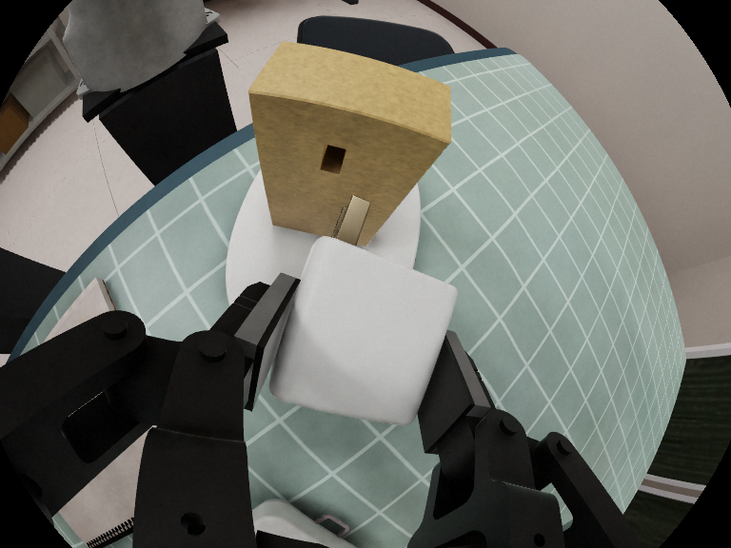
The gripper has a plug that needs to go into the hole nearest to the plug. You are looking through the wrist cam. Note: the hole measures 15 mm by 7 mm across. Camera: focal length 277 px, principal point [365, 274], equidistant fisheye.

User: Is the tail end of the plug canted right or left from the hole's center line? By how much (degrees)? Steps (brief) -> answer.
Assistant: Leading end at [356, 204]
50 mm back along its center line: [303, 357]
If it were straight, that would be at [325, 366]
The difference has a component of 23.1 px left
At about 3.44 px/mm, that's 23.1 / 3.44 = 6.7 mm
Its tail end leans asin(6.7 / 50) = 8° that way, so its leading end points right
=> 8° left
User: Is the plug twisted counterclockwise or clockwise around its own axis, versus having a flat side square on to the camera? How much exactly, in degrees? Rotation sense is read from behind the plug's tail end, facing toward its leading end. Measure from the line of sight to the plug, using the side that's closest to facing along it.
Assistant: 8° clockwise
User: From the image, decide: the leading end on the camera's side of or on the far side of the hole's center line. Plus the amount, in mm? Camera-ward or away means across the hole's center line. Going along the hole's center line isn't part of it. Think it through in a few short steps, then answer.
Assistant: Leading end at [356, 204], hole at [332, 160]
Gap along the axis ≈ 13.1 mm
Pushed straight in, it lands at [363, 171]
Its miss has a component of 4.0 px away from the camera
Scale that way ≈ 1.7 px/mm
Offset = 4.0 / 1.7 = 2.4 mm
=> 2.4 mm to the far side
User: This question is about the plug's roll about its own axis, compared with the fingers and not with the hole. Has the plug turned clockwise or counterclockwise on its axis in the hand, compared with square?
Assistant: Clockwise
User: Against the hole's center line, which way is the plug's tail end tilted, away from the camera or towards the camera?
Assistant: Away
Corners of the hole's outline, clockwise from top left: [324, 144], [346, 149], [339, 174], [320, 169]
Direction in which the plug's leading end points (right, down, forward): [0.32, -0.94, 0.12]
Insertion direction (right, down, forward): [0.16, -0.96, 0.24]
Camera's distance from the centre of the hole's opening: 9.3 cm
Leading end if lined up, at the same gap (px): [323, 193]
